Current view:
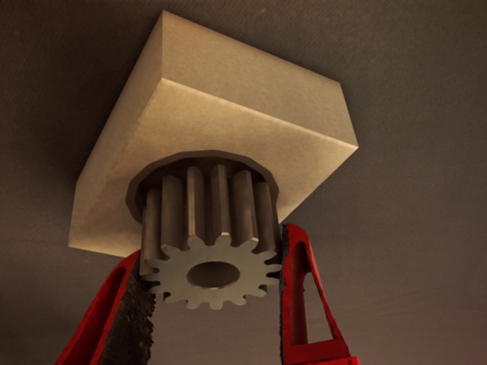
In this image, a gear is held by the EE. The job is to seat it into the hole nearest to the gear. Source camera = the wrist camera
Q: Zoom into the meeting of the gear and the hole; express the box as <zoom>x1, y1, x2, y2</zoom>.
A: <zoom>60, 85, 340, 365</zoom>
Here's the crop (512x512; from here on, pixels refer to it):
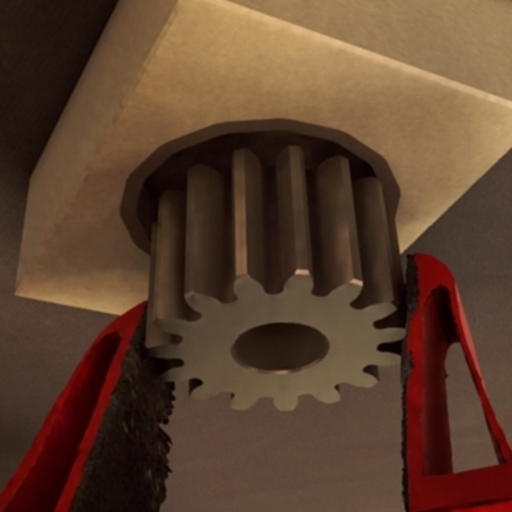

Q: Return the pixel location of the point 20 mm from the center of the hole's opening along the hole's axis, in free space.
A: (266, 307)

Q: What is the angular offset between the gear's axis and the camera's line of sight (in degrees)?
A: 52°

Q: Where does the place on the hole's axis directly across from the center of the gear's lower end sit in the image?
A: (262, 226)

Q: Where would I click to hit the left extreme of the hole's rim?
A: (137, 217)

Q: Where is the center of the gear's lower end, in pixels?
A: (274, 225)

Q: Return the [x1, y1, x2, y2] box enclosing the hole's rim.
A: [136, 130, 382, 277]

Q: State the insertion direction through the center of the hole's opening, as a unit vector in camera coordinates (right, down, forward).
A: [-0.09, -0.79, 0.61]

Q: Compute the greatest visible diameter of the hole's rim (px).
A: 247 px

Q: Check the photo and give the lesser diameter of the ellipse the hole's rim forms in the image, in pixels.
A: 146 px

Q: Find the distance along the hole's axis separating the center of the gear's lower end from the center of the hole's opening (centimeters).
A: 0.34 cm

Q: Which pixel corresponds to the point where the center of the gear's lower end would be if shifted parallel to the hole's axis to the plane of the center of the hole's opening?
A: (273, 209)

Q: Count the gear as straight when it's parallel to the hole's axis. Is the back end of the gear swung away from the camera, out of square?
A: No

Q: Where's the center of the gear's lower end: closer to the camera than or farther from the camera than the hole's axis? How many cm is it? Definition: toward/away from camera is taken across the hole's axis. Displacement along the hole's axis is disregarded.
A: Closer, 0.01 cm

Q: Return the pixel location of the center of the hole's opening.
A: (262, 211)

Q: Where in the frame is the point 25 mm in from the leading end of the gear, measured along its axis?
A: (280, 347)
